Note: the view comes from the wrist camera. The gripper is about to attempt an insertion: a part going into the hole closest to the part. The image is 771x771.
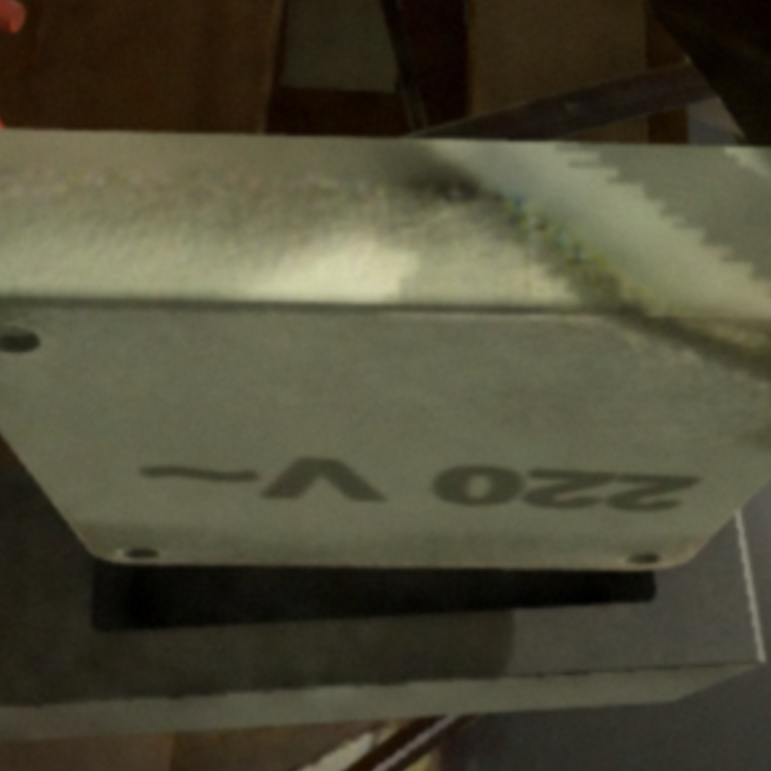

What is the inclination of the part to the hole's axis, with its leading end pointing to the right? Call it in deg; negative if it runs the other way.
0
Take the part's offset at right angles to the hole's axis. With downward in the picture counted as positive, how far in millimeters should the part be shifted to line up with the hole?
+2.9 mm
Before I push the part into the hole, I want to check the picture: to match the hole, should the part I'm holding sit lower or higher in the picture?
lower
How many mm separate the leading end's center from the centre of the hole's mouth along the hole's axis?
Hard to tell when looking along the axis: probably 7 to 26 mm. A look from the side would help.
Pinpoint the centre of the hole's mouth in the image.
[374, 556]
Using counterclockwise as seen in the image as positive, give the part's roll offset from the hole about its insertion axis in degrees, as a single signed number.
-4
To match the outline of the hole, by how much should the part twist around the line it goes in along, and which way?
Anticlockwise, 4°.
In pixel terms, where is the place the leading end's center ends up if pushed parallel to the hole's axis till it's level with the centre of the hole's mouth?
[389, 537]
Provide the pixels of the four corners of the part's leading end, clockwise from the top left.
[120, 459], [660, 467], [669, 572], [108, 566]
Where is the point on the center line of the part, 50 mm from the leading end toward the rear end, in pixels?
[406, 370]
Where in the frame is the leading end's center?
[392, 515]
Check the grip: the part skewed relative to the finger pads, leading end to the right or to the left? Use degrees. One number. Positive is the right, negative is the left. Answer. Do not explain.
-1
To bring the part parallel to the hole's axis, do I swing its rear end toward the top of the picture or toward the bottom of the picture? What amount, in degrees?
Down, 3°
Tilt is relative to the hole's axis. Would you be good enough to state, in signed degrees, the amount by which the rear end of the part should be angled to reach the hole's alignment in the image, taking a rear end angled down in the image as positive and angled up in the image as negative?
+3°
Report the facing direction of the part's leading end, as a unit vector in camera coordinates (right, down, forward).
[-0.04, 0.41, 0.91]
